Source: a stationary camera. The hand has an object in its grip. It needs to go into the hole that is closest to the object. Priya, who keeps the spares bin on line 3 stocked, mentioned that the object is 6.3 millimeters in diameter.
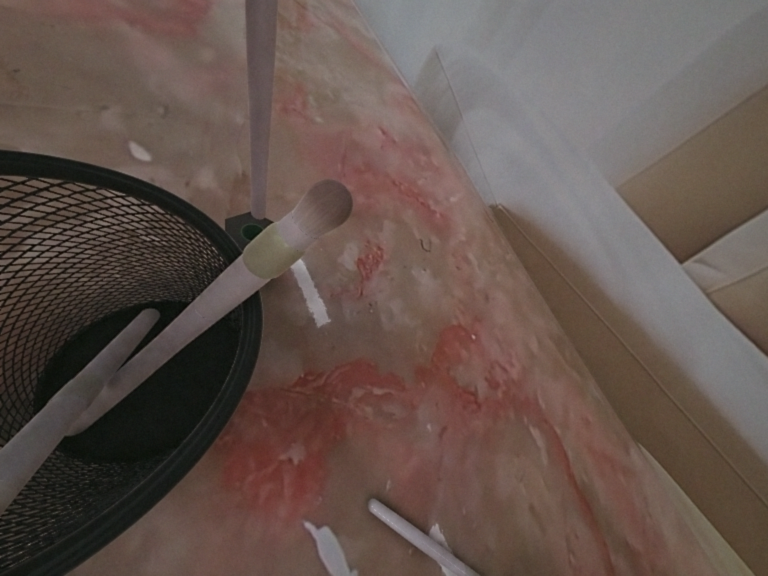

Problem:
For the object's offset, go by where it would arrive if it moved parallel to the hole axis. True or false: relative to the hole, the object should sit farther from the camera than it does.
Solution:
True
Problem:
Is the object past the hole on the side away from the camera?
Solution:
No
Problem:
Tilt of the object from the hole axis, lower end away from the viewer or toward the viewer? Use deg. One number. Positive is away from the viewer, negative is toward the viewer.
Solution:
0.3
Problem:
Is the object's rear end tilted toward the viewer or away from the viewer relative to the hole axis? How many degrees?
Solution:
toward, 0.3°
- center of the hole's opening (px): (253, 232)
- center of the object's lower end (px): (258, 216)
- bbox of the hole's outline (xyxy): [242, 224, 264, 241]
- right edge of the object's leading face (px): (265, 217)
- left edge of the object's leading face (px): (252, 215)
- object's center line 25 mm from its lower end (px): (259, 176)
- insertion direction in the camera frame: [-0.46, 0.38, 0.81]
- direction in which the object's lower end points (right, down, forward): [-0.45, 0.37, 0.81]
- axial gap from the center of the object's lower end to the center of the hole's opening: 19.1 mm
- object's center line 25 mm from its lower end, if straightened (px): (259, 175)
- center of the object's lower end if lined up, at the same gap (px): (253, 209)
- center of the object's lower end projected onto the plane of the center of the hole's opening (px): (258, 238)
